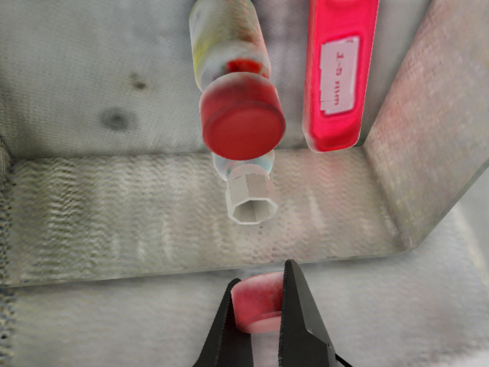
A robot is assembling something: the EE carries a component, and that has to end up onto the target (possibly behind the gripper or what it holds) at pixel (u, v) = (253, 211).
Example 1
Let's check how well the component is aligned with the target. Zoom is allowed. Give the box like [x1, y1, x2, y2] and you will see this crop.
[180, 130, 410, 360]
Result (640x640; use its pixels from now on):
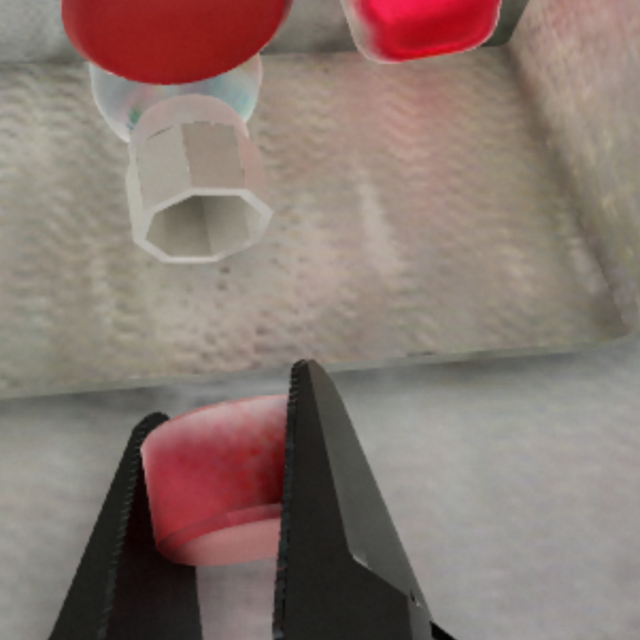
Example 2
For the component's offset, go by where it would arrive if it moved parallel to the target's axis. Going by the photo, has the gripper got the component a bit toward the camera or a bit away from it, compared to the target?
A bit away from the camera, 7 mm.
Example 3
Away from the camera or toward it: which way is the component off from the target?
away
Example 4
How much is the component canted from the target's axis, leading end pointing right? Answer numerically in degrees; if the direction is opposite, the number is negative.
-0.9
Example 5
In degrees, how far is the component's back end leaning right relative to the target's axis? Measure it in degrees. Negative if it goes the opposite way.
0.9
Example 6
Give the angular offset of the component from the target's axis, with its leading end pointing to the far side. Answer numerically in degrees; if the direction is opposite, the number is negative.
-5.8
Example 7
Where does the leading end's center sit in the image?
(236, 428)
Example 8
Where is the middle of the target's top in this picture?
(202, 227)
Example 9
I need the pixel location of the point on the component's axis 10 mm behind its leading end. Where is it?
(253, 514)
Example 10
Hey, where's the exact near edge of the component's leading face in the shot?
(231, 398)
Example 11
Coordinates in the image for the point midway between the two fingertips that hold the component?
(235, 390)
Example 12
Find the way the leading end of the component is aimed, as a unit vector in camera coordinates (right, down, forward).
[-0.16, -0.85, 0.51]
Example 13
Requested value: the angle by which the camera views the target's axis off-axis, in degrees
57.6 deg
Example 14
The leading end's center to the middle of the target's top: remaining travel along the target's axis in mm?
24 mm
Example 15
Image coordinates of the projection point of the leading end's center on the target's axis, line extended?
(234, 405)
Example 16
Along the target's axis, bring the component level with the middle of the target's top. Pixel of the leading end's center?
(206, 254)
